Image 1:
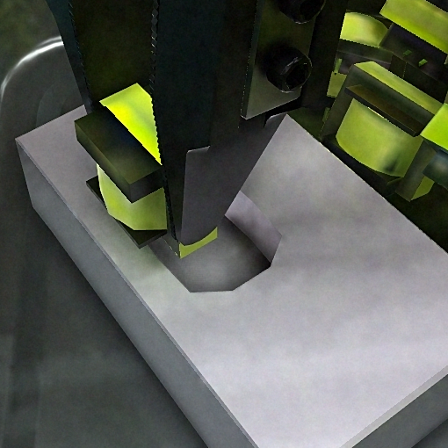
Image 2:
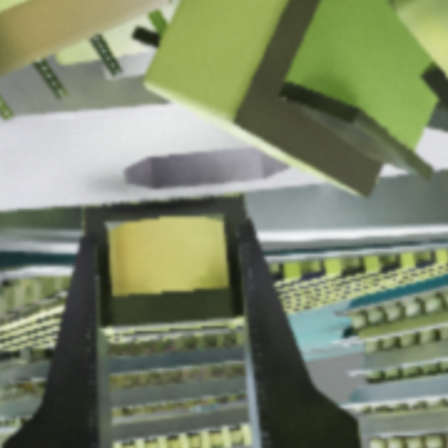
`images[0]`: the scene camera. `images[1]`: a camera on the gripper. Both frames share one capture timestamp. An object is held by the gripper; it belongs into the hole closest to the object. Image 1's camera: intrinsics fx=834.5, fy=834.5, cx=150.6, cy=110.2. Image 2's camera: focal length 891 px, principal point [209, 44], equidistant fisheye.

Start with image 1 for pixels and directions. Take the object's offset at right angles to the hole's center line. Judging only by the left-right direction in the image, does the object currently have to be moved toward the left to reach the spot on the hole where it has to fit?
No
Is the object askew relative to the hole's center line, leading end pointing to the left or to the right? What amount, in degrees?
Left, 1 degree
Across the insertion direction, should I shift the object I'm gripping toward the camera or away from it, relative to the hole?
I should shift it toward the camera.
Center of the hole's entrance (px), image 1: [206, 229]
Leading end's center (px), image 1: [158, 202]
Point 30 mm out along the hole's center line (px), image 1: [203, 107]
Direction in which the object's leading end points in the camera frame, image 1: [0.05, 0.72, 0.69]
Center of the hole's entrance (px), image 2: [209, 169]
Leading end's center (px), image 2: [164, 206]
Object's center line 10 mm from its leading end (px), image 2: [169, 270]
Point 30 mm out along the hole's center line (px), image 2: [230, 370]
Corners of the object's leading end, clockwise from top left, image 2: [82, 205], [244, 193], [242, 205], [88, 217]
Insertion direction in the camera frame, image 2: [-0.10, -0.92, 0.38]
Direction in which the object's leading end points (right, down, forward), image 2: [-0.09, -0.91, 0.40]
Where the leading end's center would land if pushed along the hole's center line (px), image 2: [162, 181]
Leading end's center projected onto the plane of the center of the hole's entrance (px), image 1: [159, 216]
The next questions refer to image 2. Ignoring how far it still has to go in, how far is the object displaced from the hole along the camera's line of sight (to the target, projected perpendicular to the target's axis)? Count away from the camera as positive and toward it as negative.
+4.9 mm
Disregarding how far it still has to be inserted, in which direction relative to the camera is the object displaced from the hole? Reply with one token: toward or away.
away
